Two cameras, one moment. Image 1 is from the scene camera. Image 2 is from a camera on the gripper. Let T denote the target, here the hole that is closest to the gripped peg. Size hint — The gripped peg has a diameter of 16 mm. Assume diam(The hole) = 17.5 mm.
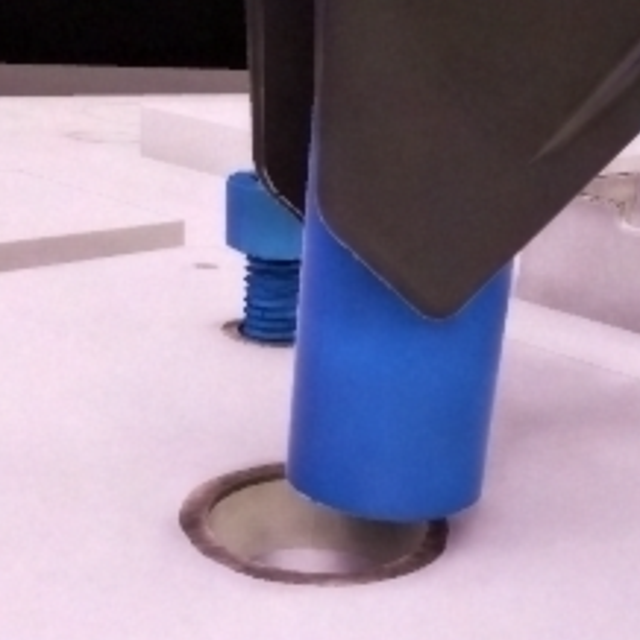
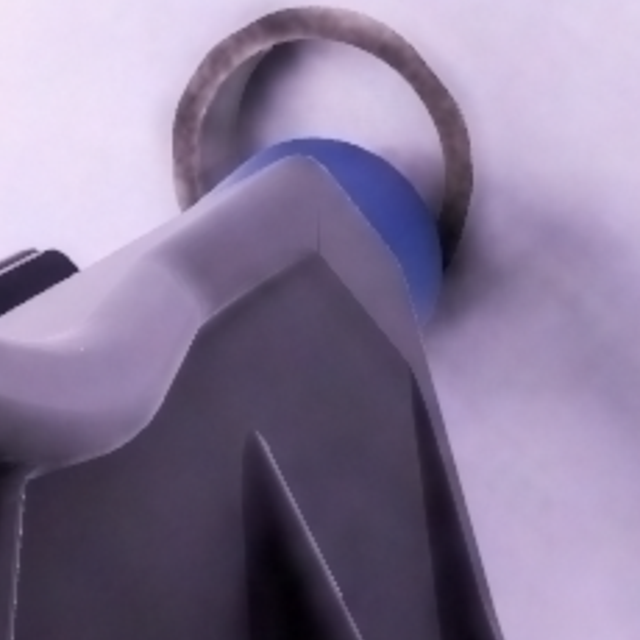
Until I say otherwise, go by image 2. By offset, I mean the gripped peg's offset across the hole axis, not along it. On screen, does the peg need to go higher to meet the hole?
Yes

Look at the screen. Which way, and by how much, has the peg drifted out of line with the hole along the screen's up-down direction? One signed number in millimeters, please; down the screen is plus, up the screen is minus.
+5 mm

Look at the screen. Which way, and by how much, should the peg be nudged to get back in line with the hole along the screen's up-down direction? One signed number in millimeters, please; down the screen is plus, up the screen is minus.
-5 mm

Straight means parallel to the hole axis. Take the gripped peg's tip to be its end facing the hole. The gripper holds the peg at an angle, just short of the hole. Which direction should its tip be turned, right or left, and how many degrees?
Right, 3 degrees

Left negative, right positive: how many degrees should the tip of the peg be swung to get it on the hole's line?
3°

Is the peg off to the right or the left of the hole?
It's off to the right.

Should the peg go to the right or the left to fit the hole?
It should go to the left.

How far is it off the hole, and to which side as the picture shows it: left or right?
1 mm to the right
